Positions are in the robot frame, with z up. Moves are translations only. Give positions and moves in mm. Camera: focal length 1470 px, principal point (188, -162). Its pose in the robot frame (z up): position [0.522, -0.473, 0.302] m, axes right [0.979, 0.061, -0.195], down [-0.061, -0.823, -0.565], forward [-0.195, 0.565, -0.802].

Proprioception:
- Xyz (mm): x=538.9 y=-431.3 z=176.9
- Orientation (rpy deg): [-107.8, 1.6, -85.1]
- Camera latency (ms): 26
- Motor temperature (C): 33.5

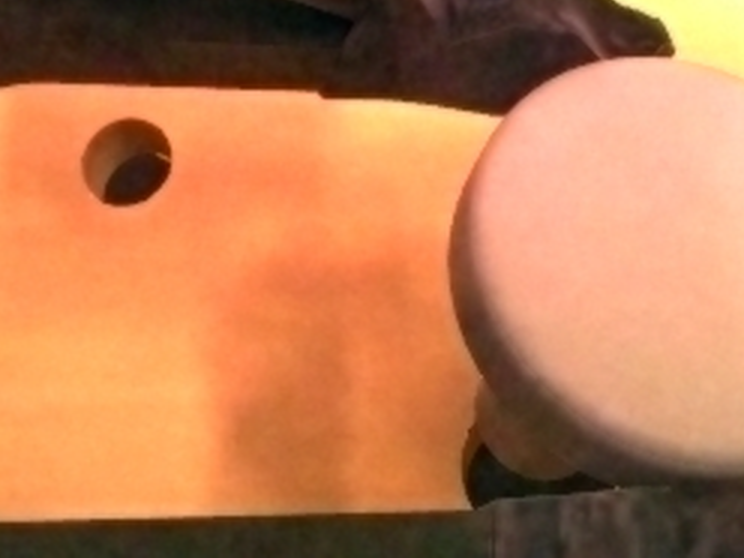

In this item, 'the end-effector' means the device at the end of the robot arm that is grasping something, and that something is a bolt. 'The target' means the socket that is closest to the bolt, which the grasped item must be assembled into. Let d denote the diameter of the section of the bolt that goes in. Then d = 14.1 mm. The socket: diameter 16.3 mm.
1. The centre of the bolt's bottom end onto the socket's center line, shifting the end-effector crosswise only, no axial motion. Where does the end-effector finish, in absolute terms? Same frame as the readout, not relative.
x=538.6 y=-436.7 z=176.9
